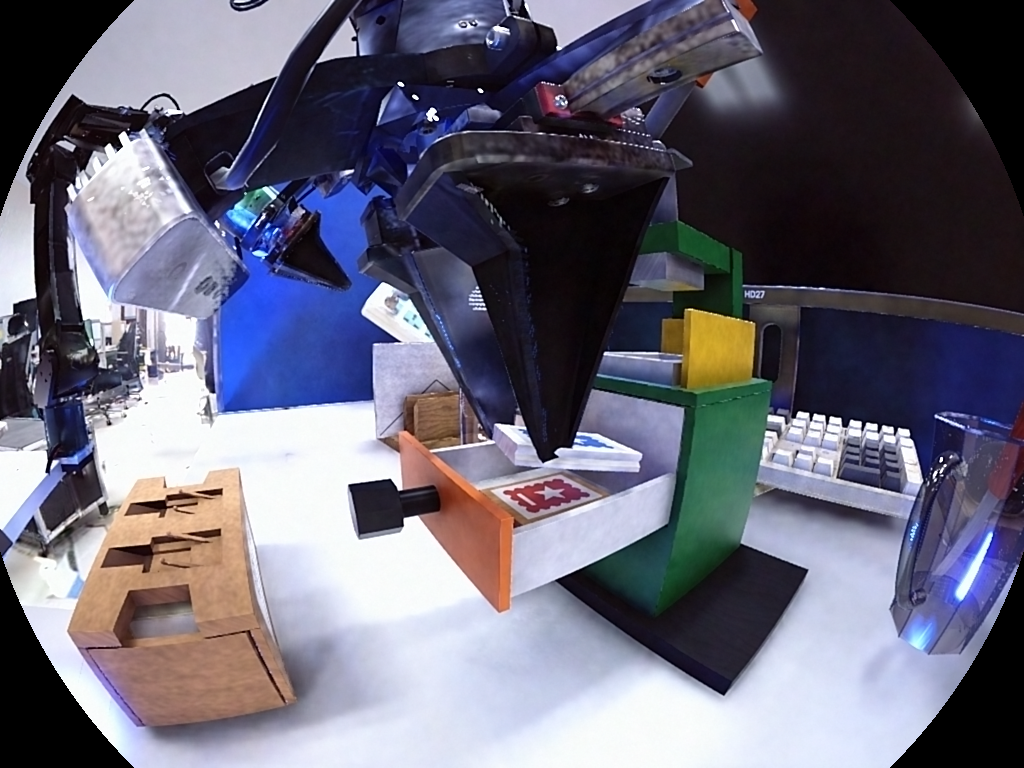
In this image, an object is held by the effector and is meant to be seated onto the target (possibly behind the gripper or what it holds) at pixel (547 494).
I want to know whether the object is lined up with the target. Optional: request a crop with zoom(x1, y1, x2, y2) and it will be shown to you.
zoom(410, 340, 710, 640)
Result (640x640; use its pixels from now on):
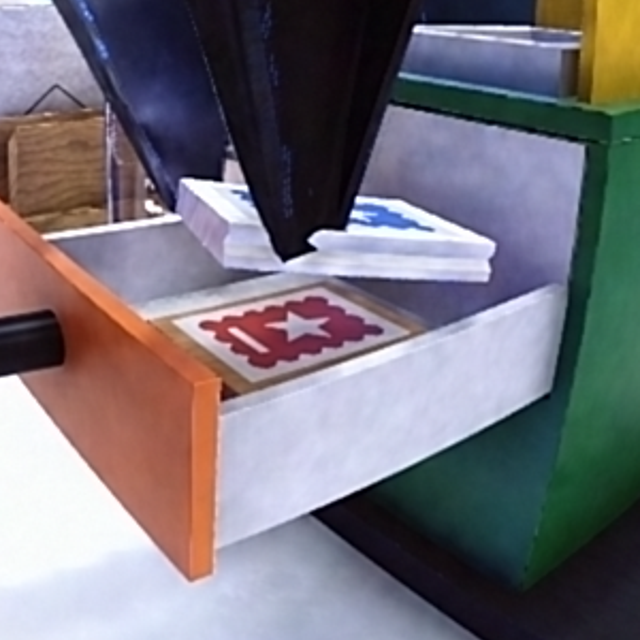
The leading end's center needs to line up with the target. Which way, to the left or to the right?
left
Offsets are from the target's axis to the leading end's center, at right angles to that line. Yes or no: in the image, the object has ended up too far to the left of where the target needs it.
No
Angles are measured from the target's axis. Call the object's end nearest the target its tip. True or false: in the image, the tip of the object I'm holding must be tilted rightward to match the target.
True
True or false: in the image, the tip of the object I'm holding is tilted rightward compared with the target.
False
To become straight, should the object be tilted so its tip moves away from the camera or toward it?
It should be tilted so its tip moves away from the camera.
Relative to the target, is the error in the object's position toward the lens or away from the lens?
Toward the lens
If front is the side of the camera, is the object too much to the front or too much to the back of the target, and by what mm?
Too much to the front, 11.2 mm.
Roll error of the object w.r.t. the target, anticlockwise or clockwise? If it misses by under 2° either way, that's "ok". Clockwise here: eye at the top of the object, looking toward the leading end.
clockwise
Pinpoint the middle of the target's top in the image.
(292, 329)
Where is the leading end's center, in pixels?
(324, 248)
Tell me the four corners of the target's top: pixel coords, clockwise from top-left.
(146, 318), (329, 279), (438, 334), (239, 396)
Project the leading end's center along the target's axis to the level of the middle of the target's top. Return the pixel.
(316, 359)
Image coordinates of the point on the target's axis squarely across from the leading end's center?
(298, 225)
